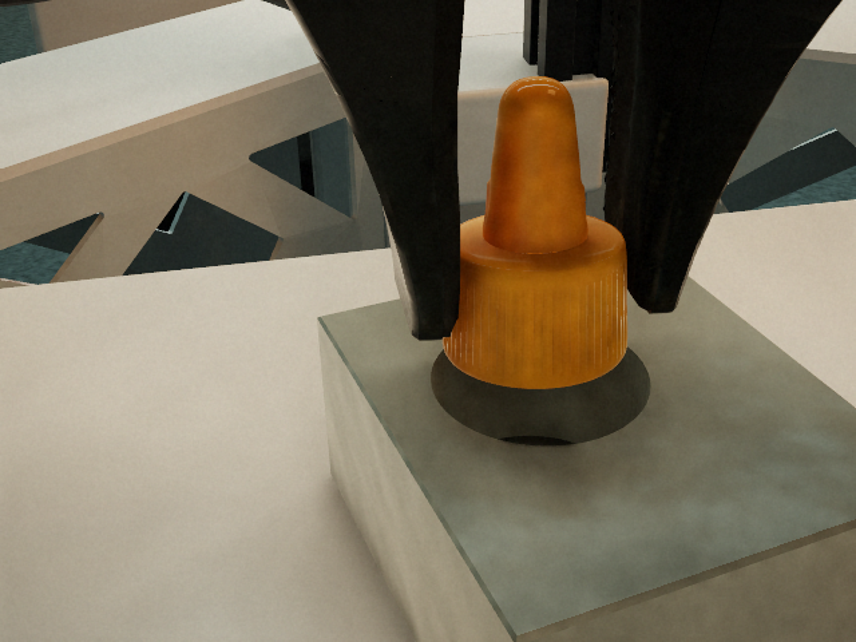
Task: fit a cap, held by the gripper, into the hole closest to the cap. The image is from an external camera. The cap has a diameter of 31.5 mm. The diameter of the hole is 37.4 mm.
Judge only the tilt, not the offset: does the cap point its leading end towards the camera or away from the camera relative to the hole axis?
towards
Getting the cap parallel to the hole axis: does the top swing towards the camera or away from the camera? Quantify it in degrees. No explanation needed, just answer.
towards, 6 degrees
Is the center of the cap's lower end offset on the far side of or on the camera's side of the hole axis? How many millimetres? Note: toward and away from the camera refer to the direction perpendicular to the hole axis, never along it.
far side, 3 mm
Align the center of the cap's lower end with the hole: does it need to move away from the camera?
no
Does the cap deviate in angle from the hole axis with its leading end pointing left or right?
right
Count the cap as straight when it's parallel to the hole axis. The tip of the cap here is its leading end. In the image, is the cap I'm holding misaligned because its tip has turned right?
Yes
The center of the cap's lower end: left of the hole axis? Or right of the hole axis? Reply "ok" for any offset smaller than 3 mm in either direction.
ok
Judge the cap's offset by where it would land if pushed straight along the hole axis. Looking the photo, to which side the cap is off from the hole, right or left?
Left
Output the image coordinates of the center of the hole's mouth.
x=539, y=376
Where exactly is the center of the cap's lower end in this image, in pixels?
x=534, y=345
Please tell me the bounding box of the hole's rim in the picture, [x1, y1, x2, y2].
[431, 319, 650, 445]
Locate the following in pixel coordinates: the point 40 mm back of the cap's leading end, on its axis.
x=535, y=116
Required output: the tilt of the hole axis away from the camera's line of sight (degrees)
55 degrees
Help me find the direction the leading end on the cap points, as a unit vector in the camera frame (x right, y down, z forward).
[0.04, 0.90, 0.43]
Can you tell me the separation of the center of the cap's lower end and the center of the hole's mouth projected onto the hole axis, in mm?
4 mm
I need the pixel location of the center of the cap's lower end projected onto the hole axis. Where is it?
x=540, y=356
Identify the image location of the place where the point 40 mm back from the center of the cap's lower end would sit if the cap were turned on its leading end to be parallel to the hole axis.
x=542, y=125
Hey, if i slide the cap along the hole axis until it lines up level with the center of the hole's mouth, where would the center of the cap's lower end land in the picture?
x=533, y=365
